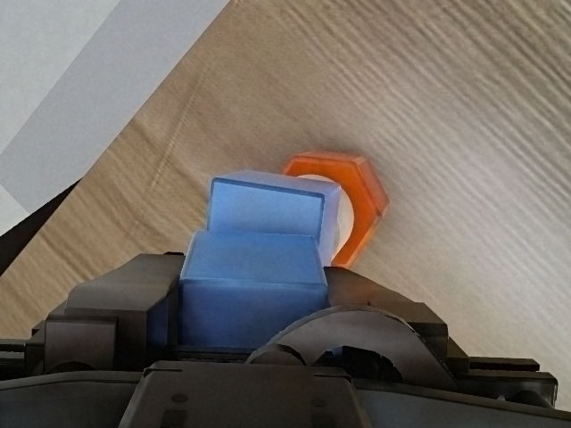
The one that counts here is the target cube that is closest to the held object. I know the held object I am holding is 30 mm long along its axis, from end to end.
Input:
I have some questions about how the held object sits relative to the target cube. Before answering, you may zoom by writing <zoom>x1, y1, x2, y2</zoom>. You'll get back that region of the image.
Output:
<zoom>100, 98, 430, 428</zoom>
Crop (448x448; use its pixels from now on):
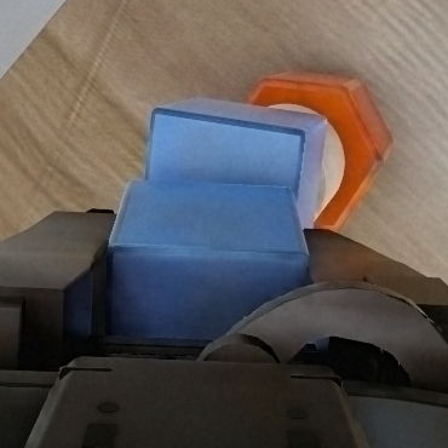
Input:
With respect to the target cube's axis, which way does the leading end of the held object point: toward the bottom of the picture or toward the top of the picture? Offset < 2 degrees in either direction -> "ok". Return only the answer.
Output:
up
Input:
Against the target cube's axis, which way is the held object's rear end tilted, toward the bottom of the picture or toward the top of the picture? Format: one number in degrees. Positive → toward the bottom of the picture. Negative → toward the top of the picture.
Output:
9
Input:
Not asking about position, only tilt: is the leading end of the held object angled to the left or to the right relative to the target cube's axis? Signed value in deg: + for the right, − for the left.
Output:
-15
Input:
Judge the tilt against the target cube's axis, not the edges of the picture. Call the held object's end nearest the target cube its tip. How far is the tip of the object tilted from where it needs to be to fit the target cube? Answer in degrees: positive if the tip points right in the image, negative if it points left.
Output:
-15°
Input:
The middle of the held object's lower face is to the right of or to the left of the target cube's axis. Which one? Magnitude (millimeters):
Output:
0 mm
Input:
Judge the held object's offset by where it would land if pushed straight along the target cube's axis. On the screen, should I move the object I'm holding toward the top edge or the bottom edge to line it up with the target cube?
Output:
top
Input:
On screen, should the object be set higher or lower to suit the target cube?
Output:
higher
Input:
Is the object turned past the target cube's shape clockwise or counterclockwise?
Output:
counterclockwise
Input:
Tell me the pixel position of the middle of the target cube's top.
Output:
[218, 193]
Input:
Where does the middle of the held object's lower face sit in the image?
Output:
[206, 258]
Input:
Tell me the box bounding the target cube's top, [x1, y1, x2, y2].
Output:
[134, 106, 308, 281]
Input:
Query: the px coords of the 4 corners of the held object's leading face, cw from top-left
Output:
[126, 176], [293, 185], [280, 335], [122, 328]
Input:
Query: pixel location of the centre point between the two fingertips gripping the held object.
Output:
[204, 287]
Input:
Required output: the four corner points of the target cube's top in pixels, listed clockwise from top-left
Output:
[150, 106], [308, 130], [287, 281], [134, 252]
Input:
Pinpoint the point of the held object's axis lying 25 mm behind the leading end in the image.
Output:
[204, 325]
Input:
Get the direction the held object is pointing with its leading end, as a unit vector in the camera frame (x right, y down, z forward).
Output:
[-0.04, -0.29, 0.96]
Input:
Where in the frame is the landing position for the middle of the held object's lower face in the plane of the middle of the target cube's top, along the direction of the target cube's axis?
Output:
[216, 248]
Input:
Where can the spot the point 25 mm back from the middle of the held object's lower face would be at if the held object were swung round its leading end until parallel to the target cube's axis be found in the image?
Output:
[161, 300]
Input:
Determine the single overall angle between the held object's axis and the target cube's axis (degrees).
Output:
17 degrees
